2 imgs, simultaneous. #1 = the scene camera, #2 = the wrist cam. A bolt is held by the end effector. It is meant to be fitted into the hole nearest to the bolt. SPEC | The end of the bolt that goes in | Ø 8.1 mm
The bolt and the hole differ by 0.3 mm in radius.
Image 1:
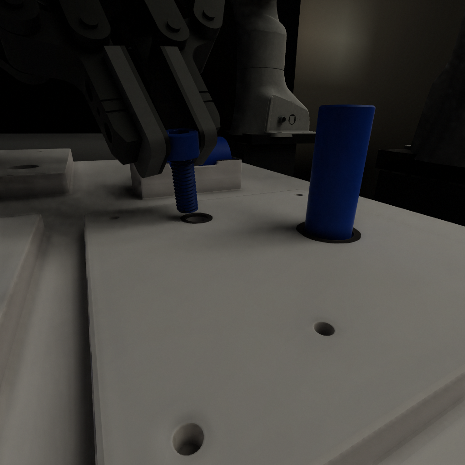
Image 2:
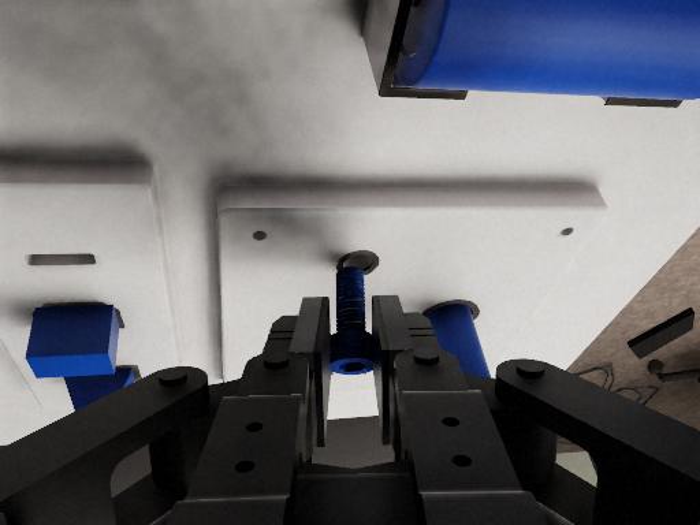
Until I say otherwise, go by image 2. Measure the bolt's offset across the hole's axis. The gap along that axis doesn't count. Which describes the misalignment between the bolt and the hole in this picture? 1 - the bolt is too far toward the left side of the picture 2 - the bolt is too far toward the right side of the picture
1
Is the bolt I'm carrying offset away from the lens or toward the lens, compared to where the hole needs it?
It's offset toward the lens.
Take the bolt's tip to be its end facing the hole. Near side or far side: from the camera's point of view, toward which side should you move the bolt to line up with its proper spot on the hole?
Far side
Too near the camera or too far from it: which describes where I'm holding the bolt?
Too near the camera.
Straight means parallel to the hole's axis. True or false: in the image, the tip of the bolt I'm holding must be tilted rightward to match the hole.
False
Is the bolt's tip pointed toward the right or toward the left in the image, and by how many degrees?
Toward the right, 8°
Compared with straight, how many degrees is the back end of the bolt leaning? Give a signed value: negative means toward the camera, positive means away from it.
+5°
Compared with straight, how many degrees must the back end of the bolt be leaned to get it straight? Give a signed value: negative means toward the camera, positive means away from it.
-5°
